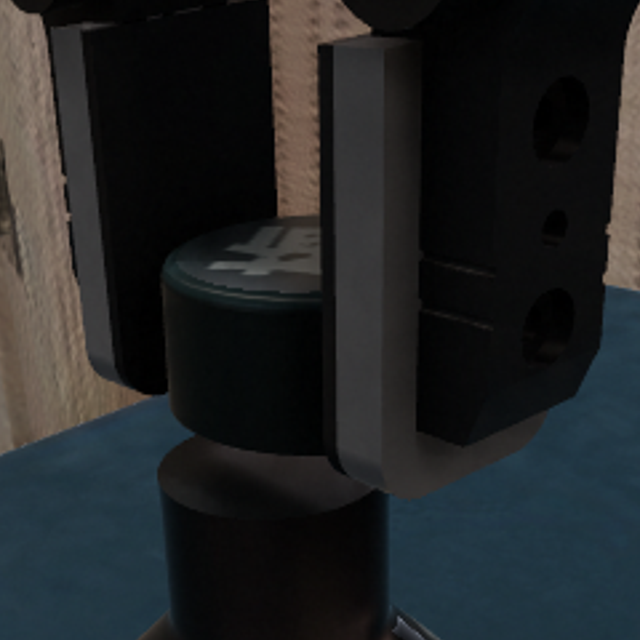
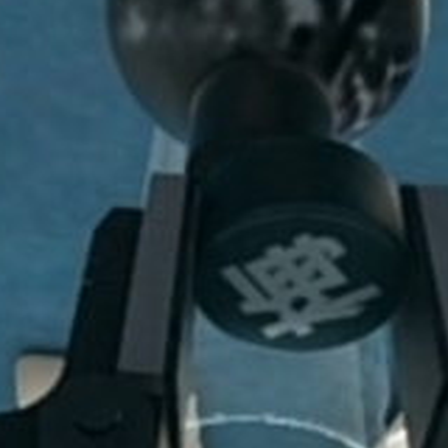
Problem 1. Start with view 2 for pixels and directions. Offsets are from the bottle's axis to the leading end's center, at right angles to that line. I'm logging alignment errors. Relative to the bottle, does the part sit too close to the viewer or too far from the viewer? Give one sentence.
It sits too close to the viewer.

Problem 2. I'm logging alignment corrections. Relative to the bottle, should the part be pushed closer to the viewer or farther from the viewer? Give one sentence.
It should be pushed farther from the viewer.

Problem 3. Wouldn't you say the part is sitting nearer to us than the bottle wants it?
Yes

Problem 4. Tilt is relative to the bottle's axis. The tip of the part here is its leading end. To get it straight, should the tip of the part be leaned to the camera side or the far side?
Lean it 2° to the camera side.

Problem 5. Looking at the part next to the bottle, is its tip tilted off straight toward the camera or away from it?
Its tip is tilted off away from the camera.

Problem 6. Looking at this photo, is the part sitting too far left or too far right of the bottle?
It's sitting too far right.

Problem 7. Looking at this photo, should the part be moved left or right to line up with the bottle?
It should be moved left.
